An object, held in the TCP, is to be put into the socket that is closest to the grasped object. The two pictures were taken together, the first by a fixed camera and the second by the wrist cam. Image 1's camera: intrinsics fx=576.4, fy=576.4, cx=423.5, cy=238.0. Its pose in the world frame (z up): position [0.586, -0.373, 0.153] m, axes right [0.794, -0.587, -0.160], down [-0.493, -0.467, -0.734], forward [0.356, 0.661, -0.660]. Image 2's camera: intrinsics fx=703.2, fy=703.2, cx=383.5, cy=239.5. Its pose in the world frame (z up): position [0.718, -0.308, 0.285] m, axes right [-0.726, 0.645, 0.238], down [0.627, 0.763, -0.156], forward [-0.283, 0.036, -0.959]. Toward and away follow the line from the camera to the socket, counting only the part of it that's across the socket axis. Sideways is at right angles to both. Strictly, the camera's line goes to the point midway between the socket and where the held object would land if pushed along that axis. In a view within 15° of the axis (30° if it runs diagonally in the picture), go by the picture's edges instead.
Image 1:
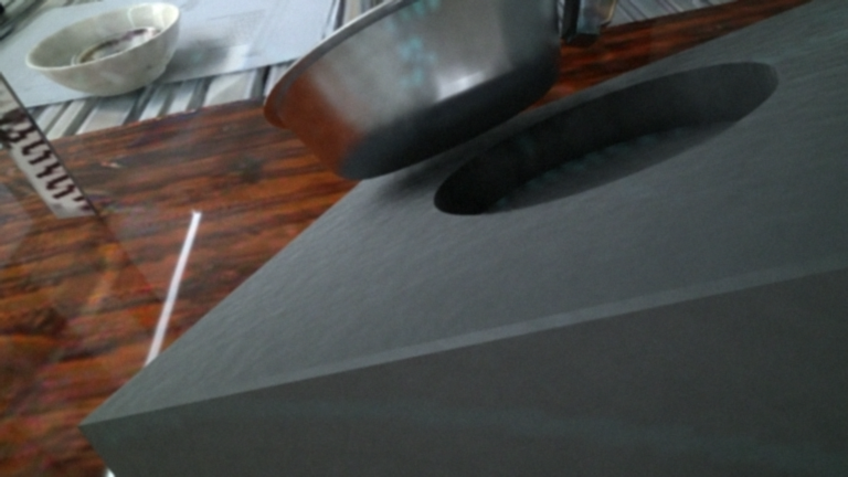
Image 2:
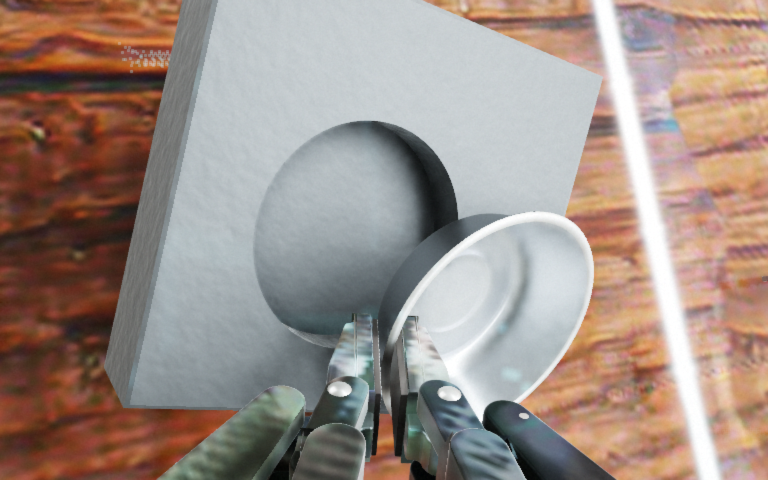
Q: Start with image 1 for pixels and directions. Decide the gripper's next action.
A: Swing the object's back end 2.1° to the right and 15.5° nearer to the camera, pivoting on its leading end. Shift the object 27.4 mm to the right and 18.8 mm nearer to the camera. Then push it straight in.

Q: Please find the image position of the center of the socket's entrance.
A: (587, 134)

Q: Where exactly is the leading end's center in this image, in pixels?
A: (451, 137)

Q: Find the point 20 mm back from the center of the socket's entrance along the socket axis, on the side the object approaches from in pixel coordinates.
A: (552, 39)

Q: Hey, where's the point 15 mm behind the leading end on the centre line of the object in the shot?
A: (425, 80)

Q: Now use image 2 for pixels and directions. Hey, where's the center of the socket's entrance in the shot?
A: (364, 238)

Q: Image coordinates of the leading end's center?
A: (452, 293)

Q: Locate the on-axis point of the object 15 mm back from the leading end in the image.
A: (481, 320)

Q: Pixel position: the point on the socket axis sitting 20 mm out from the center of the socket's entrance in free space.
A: (399, 253)

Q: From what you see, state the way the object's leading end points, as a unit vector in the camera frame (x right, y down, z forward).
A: [-0.51, -0.46, 0.72]

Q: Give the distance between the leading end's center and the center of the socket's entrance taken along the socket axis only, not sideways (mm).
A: 7.6 mm

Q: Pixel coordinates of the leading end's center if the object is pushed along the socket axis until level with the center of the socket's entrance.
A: (438, 287)

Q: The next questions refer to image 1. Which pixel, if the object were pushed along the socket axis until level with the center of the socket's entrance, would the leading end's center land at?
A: (463, 166)
